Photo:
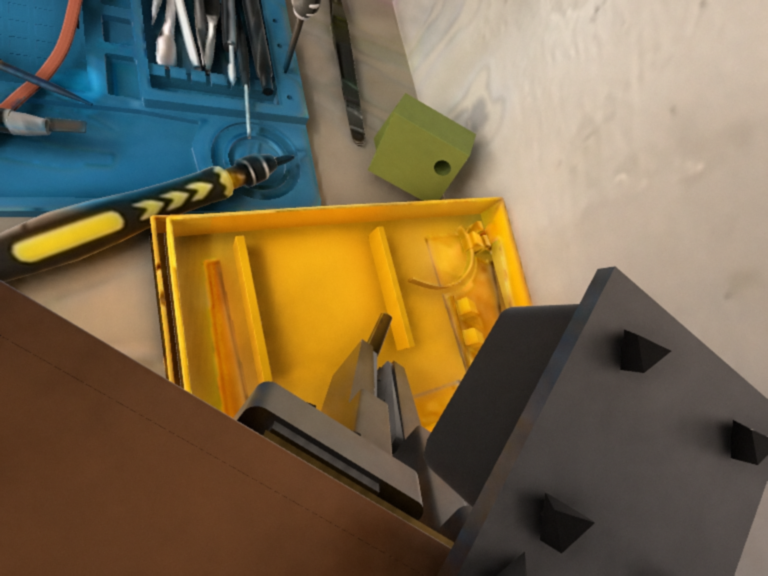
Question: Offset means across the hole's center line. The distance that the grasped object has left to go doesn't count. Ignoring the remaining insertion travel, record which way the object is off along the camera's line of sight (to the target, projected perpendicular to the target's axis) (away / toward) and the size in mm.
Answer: Away, 6 mm

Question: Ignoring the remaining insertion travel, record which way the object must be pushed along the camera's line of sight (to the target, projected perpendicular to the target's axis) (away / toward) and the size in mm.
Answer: Toward, 6 mm

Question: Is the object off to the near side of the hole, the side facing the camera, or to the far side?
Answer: far

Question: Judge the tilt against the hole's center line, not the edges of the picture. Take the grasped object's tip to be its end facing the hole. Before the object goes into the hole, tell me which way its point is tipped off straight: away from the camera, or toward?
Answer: Toward
